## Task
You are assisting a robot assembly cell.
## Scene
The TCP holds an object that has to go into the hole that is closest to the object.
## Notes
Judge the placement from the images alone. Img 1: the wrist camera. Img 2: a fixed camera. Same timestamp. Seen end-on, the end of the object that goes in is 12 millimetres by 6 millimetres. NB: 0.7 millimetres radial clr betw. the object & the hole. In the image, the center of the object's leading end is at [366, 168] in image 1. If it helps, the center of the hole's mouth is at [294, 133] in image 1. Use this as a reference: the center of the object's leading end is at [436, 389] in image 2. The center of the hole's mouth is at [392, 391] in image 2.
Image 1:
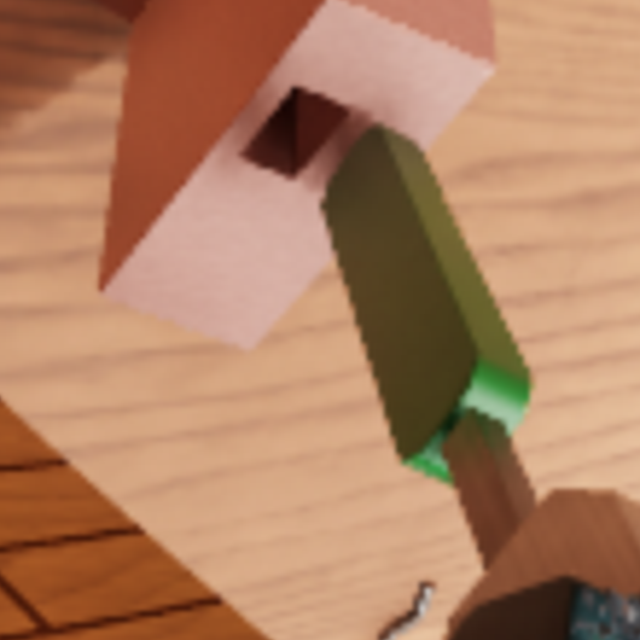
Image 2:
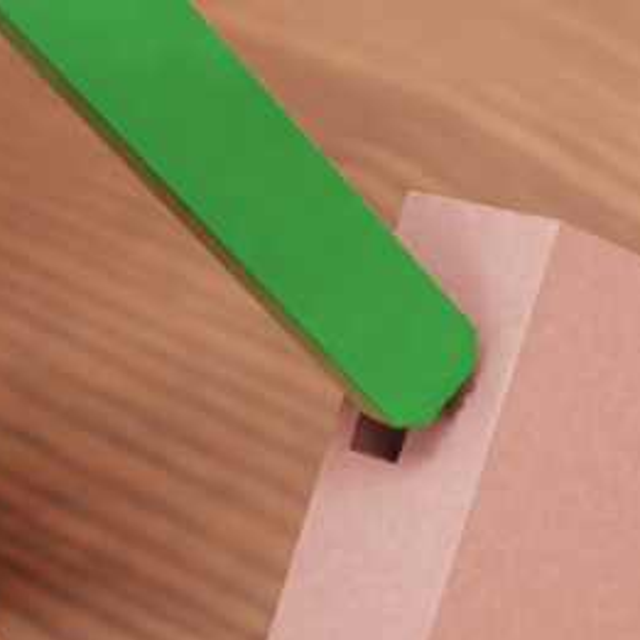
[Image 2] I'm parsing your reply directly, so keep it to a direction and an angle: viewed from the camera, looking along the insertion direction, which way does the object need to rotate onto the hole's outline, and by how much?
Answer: counterclockwise 5°

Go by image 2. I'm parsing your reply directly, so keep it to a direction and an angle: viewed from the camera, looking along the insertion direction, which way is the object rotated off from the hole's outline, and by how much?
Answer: clockwise 5°

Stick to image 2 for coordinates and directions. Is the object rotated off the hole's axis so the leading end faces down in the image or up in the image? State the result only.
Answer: down

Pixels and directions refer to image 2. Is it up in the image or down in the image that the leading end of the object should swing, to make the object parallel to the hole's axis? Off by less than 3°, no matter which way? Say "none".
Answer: up

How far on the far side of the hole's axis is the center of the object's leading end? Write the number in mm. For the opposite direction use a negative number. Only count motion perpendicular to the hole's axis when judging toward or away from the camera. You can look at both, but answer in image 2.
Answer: -8.5

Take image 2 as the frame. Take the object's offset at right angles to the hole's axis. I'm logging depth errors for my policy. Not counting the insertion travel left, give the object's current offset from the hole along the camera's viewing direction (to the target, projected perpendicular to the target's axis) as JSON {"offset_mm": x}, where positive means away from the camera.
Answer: {"offset_mm": -8.5}
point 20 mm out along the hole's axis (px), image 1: [291, 265]
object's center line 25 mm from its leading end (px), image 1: [401, 258]
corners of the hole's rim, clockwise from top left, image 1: [294, 83], [353, 108], [294, 180], [237, 157]
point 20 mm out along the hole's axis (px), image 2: [235, 339]
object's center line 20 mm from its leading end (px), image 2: [306, 247]
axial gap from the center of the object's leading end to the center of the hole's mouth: 2.5 mm
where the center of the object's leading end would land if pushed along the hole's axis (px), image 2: [454, 395]
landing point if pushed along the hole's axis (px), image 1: [366, 153]

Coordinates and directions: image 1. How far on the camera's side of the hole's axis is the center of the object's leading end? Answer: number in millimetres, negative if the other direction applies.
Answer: -3.0

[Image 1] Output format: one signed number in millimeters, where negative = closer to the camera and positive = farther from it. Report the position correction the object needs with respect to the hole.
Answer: -3.0
